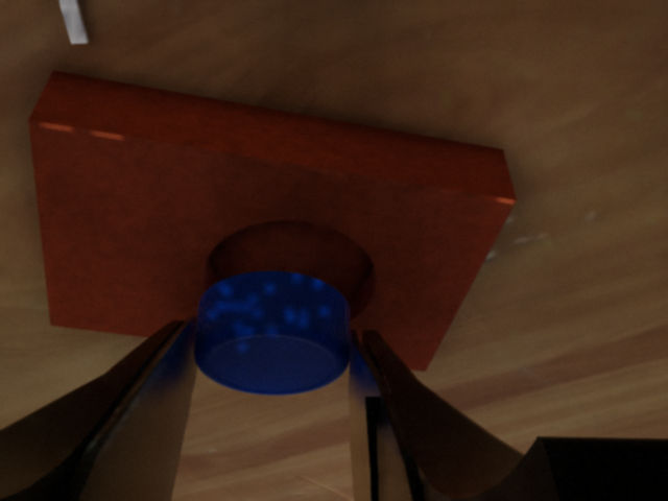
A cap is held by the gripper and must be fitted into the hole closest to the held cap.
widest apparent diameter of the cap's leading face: 151 px
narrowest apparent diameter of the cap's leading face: 77 px
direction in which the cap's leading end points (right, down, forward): [-0.01, -0.81, 0.58]
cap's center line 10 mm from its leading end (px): [272, 356]

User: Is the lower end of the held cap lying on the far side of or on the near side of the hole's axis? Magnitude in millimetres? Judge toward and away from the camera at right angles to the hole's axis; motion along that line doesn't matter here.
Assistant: near side, 0.2 mm
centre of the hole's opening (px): [290, 282]
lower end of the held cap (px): [274, 312]
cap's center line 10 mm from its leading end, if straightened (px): [271, 352]
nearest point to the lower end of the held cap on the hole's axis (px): [288, 313]

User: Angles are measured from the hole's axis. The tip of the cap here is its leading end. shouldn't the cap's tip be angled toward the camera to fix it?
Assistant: no

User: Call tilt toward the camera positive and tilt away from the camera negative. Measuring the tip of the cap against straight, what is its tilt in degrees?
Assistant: +8.7°
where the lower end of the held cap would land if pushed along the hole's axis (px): [276, 281]
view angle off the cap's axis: 59.6 degrees
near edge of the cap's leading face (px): [276, 270]
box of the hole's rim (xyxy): [203, 220, 376, 335]
